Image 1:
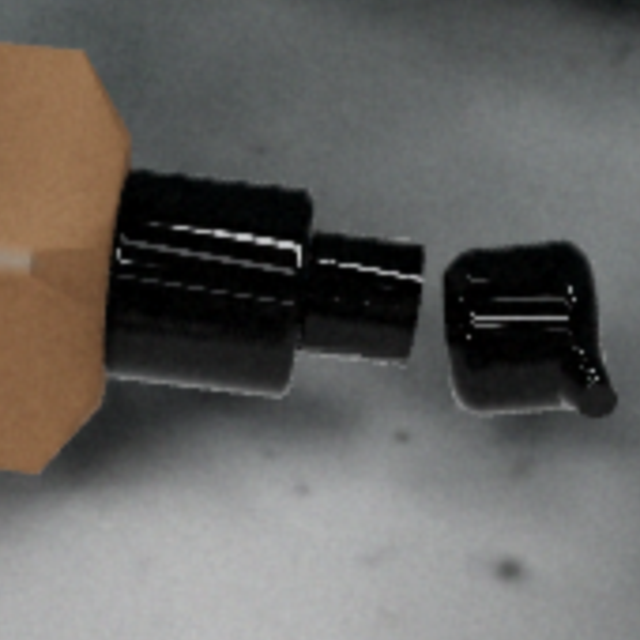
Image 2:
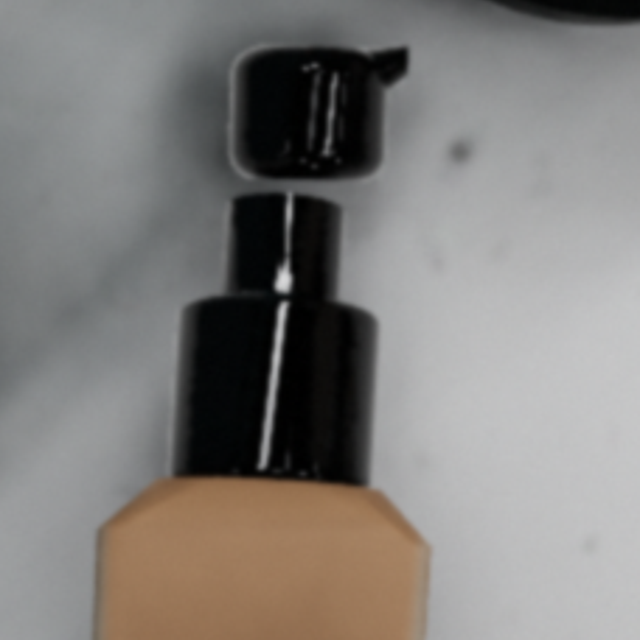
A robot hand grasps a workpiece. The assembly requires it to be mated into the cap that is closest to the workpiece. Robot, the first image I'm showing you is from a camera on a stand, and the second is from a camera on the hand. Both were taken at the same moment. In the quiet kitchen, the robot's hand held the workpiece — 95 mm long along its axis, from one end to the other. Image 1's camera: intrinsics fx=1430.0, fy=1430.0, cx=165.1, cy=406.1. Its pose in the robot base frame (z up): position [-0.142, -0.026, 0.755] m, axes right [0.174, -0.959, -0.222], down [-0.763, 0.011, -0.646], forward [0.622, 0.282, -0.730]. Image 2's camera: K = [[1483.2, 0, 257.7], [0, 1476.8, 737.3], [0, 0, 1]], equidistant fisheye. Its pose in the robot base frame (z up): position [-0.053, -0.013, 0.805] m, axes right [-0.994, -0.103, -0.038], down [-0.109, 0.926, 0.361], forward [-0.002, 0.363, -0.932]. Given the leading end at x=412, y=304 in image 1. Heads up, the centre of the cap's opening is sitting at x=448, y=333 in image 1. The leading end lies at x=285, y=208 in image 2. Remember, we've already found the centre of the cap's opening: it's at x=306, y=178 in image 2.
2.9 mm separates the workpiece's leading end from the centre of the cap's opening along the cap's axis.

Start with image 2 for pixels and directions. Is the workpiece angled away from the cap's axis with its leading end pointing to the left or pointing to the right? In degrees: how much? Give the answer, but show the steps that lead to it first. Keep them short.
Leading end at x=285, y=208
30 mm back along its center line: x=268, y=519
If it were straight, that would be at x=276, y=512
The difference has a component of 7.0 px to the left
At about 10.44 px/mm, that's 7.0 / 10.44 = 0.7 mm
Its tail end leans asin(0.7 / 30) = 1° that way, so its leading end points to the right
Final answer: Right, 1°
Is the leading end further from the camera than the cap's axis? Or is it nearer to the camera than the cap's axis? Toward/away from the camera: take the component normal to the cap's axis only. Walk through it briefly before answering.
Image 2: leading end at x=285, y=208, cap at x=306, y=178
Image 1: leading end at x=412, y=304, cap at x=448, y=333
Let g be the gap along the axis, d the offset away from image 2's camera, and s the offset to the right in image 2
s ≈ -1.9 mm
In image 2 it looks 2.9 mm out along the axis: 1.0 g = 2.9
In image 1 it looks -2.9 mm across the axis (down is positive): 0.68 d + 0.74 s = -2.9
Solving: g = 2.9 mm, d = -2.2 mm
Final answer: Nearer
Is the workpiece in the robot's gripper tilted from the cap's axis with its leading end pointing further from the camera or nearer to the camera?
Further
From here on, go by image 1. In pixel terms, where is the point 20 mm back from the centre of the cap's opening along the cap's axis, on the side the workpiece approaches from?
x=231, y=352
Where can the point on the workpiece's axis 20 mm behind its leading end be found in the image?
x=192, y=278
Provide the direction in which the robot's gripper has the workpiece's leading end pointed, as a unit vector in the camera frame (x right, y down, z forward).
[0.99, 0.12, -0.04]
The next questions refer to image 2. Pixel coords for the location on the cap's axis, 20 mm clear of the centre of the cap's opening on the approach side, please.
x=300, y=380
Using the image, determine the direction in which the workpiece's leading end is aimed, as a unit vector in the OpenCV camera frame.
[0.05, -0.99, -0.10]
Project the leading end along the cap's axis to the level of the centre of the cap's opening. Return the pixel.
x=286, y=178
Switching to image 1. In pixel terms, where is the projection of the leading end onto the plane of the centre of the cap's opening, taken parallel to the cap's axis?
x=446, y=301
